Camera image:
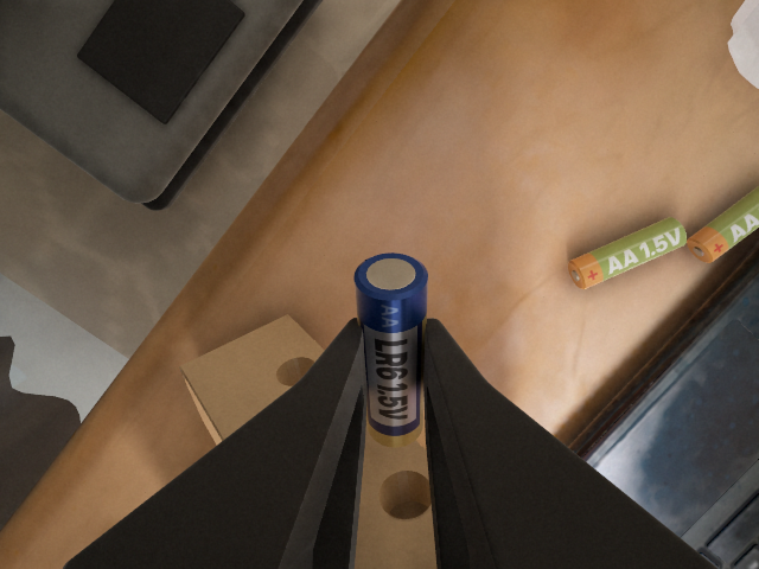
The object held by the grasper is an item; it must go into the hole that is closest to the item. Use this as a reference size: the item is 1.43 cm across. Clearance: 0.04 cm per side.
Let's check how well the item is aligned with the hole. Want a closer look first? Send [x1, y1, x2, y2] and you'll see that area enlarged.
[210, 239, 540, 569]
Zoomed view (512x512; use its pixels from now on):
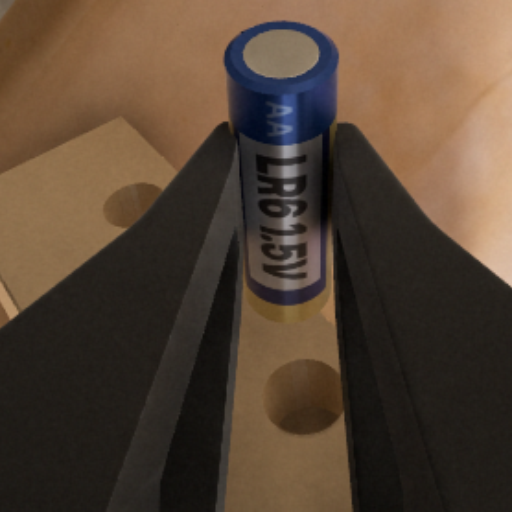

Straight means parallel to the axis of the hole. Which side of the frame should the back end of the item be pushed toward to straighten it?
Left

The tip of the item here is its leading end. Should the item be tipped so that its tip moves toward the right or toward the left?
Its tip should move toward the right.

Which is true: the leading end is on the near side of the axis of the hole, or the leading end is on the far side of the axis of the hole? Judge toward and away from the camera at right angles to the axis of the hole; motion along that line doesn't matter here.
far side

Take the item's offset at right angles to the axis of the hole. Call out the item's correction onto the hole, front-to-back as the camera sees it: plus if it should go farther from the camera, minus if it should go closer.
-2.9 mm
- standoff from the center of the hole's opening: 24.9 mm
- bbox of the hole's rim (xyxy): [262, 359, 346, 435]
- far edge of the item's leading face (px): (282,252)
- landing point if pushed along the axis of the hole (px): (301,381)

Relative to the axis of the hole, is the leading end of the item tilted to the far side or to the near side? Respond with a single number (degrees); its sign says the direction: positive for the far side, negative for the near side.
7
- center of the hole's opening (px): (304,395)
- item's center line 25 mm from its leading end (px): (284,187)
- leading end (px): (287,288)
